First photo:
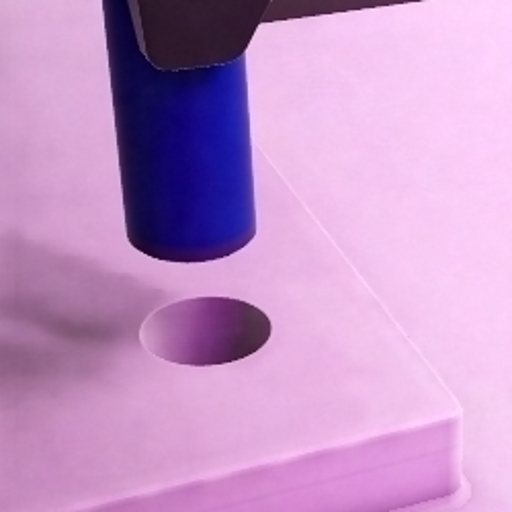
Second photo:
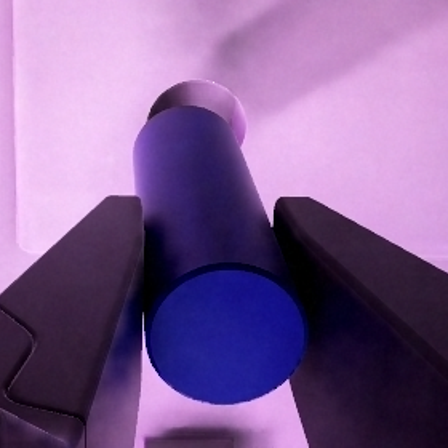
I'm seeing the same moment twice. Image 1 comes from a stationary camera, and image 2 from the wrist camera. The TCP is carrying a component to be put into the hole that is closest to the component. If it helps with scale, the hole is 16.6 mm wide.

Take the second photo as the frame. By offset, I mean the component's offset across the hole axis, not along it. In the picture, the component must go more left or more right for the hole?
More right
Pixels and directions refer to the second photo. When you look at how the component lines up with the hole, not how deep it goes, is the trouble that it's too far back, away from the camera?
No
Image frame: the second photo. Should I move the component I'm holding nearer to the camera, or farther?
I should move it farther.
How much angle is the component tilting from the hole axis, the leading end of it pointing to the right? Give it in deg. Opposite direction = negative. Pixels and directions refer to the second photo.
0
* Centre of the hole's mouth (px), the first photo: (205, 329)
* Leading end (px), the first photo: (192, 232)
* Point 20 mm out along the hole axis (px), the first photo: (197, 197)
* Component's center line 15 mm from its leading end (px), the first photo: (184, 126)
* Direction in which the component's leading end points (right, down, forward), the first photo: [-0.07, 0.83, 0.55]
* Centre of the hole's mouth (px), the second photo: (196, 127)
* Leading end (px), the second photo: (185, 154)
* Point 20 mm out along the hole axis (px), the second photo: (207, 174)
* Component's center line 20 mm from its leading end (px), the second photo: (197, 212)
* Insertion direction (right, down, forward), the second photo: [-0.01, -0.28, 0.96]
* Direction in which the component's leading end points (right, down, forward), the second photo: [-0.01, -0.27, 0.96]
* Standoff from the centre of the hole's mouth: 16.9 mm
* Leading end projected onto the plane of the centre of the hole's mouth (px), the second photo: (178, 117)
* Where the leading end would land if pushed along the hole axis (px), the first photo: (199, 343)
